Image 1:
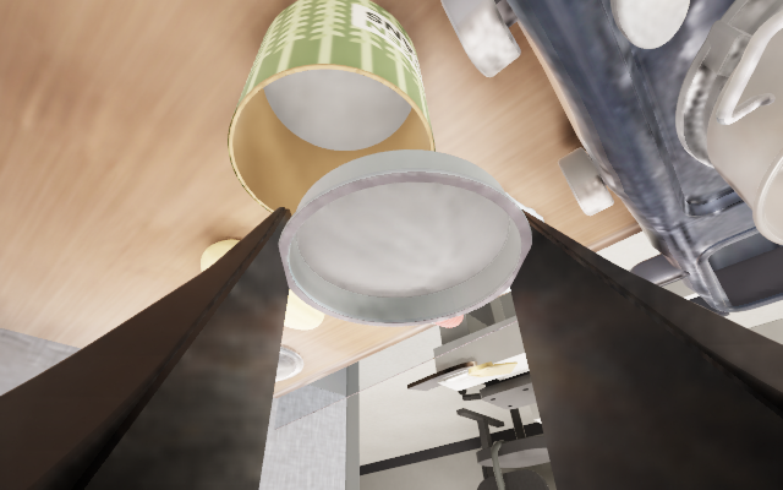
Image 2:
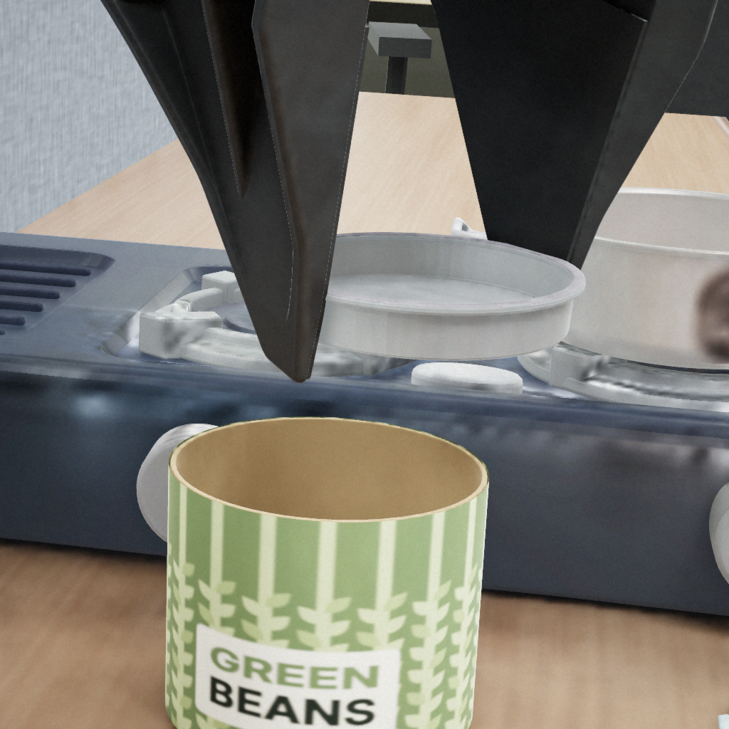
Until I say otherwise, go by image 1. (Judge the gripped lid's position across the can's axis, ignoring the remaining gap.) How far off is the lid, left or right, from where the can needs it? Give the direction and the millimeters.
19.2 mm right
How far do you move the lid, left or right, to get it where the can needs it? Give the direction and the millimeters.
19.2 mm left
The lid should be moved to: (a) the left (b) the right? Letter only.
a
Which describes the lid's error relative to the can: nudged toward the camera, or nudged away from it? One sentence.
It's nudged away from the camera.
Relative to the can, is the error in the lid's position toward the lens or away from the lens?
Away from the lens
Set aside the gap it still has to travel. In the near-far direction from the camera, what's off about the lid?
It's too far from the camera.
